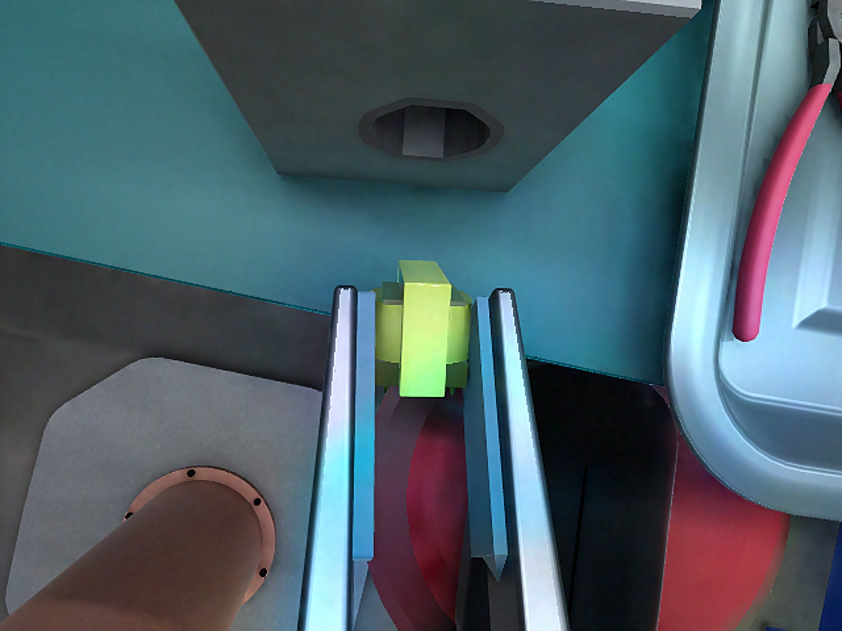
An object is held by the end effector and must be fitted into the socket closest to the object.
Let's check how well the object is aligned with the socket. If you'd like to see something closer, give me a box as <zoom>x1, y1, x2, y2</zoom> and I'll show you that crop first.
<zoom>150, 40, 650, 540</zoom>
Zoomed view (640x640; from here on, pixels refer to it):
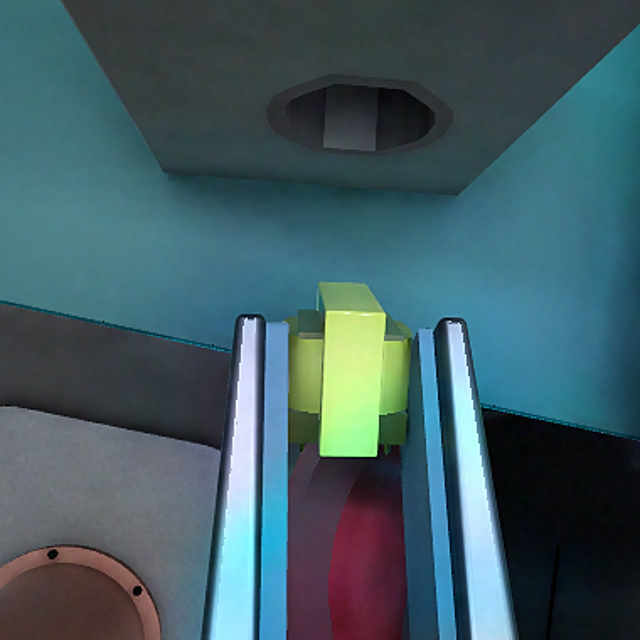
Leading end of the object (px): (348, 295)
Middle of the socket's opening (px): (358, 121)
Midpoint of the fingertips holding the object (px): (345, 351)
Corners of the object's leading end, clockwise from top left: (317, 281), (366, 283), (386, 312), (325, 310)
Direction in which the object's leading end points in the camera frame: [0.05, -0.97, -0.24]
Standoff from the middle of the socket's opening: 26.5 mm
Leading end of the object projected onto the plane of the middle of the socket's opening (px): (358, 116)
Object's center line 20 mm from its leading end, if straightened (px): (340, 431)
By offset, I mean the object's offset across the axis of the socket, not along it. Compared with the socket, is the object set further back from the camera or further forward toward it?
Further forward
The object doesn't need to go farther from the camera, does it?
Yes, it does.
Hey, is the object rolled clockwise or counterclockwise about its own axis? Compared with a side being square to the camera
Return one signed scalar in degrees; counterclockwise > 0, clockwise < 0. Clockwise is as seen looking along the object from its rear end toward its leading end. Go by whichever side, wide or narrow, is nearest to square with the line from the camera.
-5
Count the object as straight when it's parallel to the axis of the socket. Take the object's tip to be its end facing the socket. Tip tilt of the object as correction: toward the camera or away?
As correction, the tip should be tilted 15° away from the camera.
